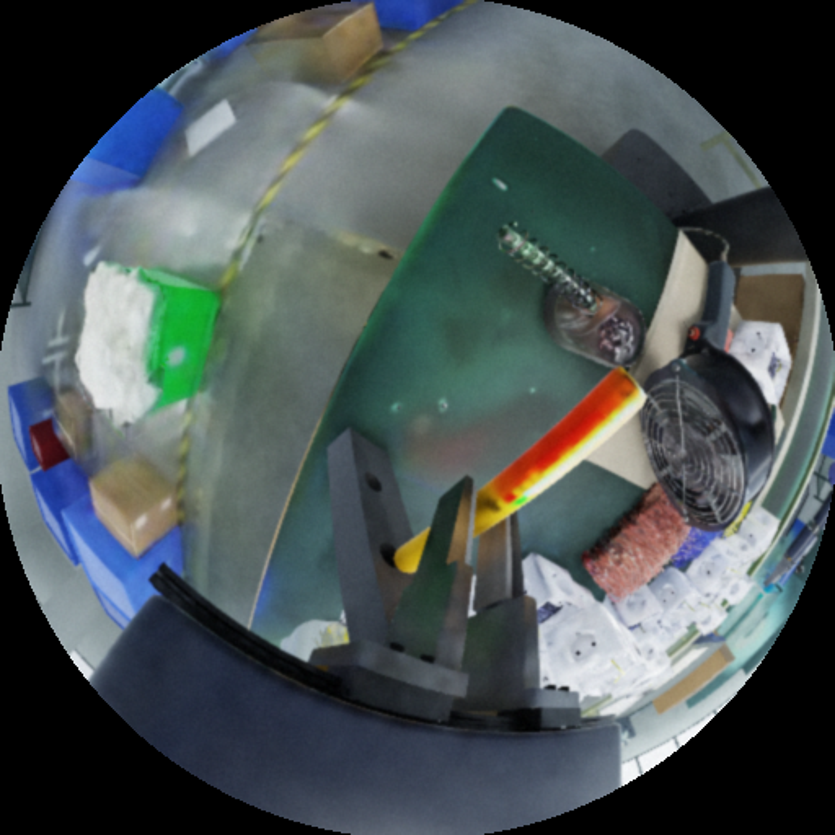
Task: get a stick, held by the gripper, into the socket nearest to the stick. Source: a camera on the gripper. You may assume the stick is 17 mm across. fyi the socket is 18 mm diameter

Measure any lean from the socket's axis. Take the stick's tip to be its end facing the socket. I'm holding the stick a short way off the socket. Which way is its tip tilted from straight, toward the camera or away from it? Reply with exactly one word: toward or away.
away
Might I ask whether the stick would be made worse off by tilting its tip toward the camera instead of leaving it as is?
No
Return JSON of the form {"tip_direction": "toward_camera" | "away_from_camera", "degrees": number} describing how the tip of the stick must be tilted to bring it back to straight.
{"tip_direction": "toward_camera", "degrees": 20}
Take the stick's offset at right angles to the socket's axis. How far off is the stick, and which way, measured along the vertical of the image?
7.8 mm toward the bottom
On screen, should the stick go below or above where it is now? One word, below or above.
above
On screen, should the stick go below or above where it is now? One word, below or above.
above
